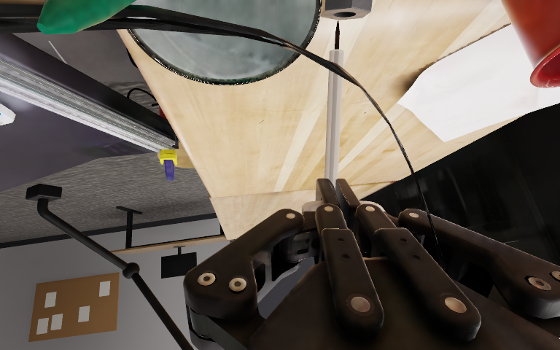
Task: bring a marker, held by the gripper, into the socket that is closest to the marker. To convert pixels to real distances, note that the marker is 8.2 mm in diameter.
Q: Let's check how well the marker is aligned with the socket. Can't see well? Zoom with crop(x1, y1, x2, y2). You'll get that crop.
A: crop(290, 0, 390, 100)
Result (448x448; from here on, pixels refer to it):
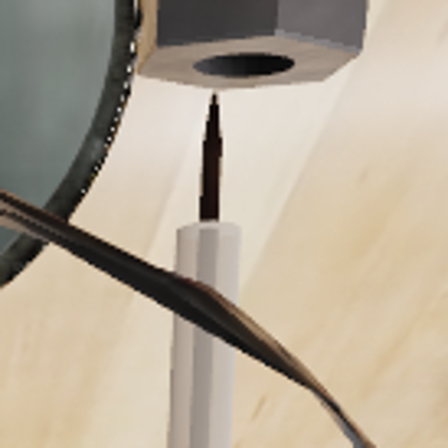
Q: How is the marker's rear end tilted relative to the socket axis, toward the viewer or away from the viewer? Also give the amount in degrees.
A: Toward, 8 degrees
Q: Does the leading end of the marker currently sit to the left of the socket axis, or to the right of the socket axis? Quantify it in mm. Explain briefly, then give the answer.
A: Leading end at (214, 93), socket at (243, 65)
Gap along the axis ≈ 3.4 mm
Pushed straight in, it lands at (217, 62)
Its miss has a component of 27.1 px to the left
Scale that way ≈ 8.2 px/mm
Offset = 27.1 / 8.2 = 3.3 mm
=> Left, 3.3 mm
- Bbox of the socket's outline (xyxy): [192, 53, 295, 77]
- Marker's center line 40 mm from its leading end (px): (199, 425)
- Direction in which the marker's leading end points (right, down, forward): [0.01, -0.98, -0.18]
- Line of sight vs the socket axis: 78 degrees
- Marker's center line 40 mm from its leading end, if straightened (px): (186, 427)
